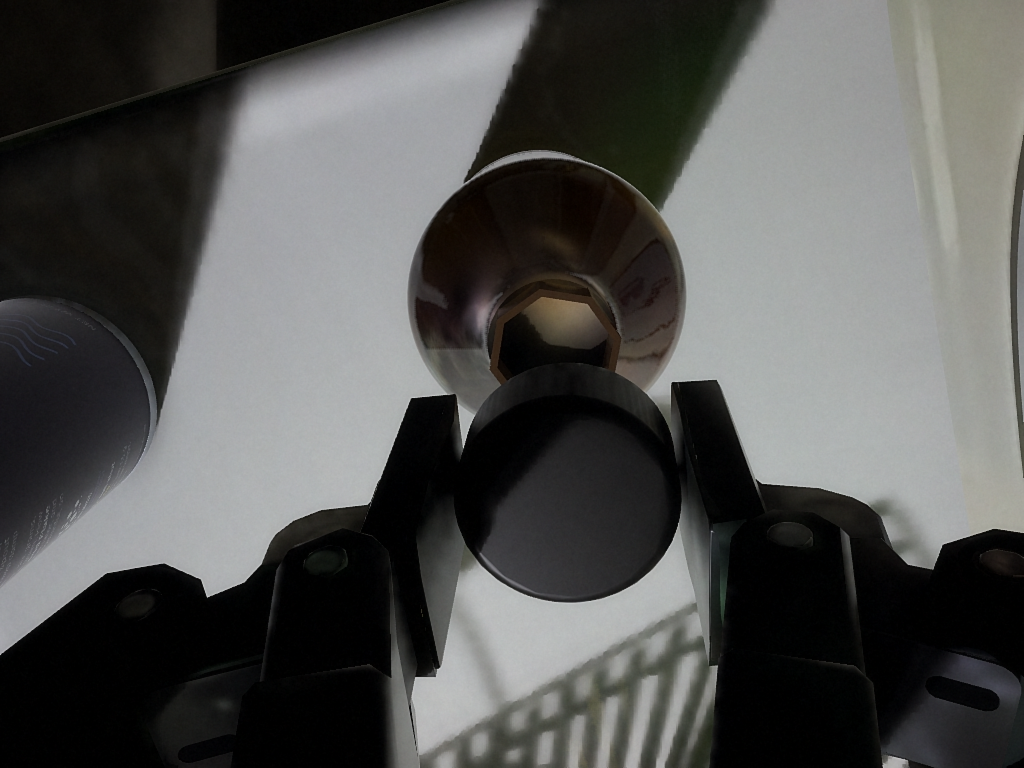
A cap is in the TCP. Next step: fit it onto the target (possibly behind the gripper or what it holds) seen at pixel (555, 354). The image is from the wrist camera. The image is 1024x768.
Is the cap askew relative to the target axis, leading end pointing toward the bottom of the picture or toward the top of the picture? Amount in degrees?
3.1 deg up
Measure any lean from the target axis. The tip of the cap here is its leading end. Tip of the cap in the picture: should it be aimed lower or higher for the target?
lower
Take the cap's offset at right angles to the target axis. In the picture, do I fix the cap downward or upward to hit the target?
Fix it upward in the picture.
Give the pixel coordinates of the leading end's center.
(568, 461)
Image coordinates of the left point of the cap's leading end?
(464, 458)
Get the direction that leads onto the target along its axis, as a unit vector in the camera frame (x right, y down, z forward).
[0.01, -0.26, 0.96]
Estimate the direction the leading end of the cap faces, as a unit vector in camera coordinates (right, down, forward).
[0.08, -0.31, 0.95]
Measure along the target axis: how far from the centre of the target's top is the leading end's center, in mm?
Unclear when looking along the axis: about 36 to 55 mm. A side view would settle it.
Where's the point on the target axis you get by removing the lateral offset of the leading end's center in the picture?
(564, 419)
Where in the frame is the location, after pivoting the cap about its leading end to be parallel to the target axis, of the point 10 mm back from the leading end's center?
(572, 487)
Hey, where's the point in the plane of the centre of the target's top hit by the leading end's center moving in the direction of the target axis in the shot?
(558, 387)
